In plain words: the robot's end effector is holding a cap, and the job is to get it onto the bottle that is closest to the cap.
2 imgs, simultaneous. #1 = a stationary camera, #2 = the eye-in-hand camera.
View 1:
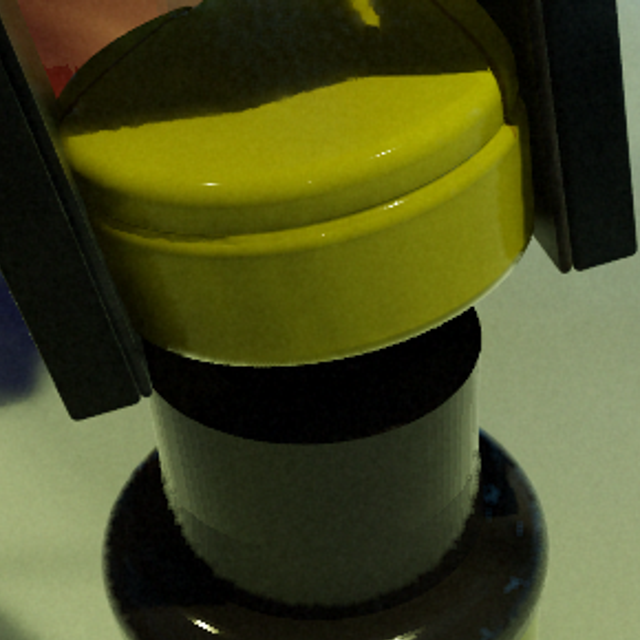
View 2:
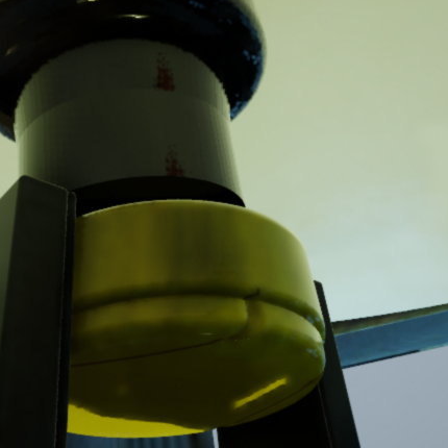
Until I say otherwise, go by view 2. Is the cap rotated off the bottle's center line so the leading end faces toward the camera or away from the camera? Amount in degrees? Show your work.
If it were straight, the cap would be seen about 71° from end-on
It's seen about 63° from end-on
Its back end leans 71 - 63 = 8° toward the camera, so its leading end points away from the camera
Answer: away, 8°

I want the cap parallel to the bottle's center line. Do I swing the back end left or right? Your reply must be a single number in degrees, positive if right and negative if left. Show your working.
Leading end at (165, 279)
10 mm back along its center line: (168, 348)
If it were straight, that would be at (173, 351)
The difference has a component of 4.5 px left
At about 7.64 px/mm, that's 4.5 / 7.64 = 0.6 mm
Its back end leans asin(0.6 / 10) = 3° that way, so its leading end points right
Answer: 3

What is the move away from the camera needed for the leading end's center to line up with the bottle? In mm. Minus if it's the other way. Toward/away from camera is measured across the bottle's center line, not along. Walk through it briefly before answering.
View 2: leading end at (165, 279), bottle at (135, 230)
View 1: leading end at (321, 235), bottle at (311, 330)
Let g be the gap along the axis, d the offset away from view 2's camera, and s the offset to the right in view 2
s ≈ 3.5 mm
In view 2 it looks 7.3 mm out along the axis: 0.92 g + 0.4 d - 0.01 s = 7.3
In view 1 it looks 8.5 mm out along the axis: 0.81 g - 0.4 d + 0.43 s = 8.5
Solving: g = 8.3 mm, d = -0.7 mm
Answer: 0.7
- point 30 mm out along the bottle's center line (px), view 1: (279, 13)
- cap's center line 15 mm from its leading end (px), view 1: (282, 76)
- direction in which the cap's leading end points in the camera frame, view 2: [-0.11, -0.78, 0.61]
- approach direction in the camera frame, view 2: [-0.15, -0.86, 0.49]
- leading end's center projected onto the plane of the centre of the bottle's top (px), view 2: (159, 225)
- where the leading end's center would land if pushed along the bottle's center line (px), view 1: (328, 310)

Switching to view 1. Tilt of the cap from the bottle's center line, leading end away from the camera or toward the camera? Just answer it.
toward

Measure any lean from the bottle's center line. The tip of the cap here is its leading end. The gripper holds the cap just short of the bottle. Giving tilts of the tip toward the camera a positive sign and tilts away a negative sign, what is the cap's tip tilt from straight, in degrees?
+3°

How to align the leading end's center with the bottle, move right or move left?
left
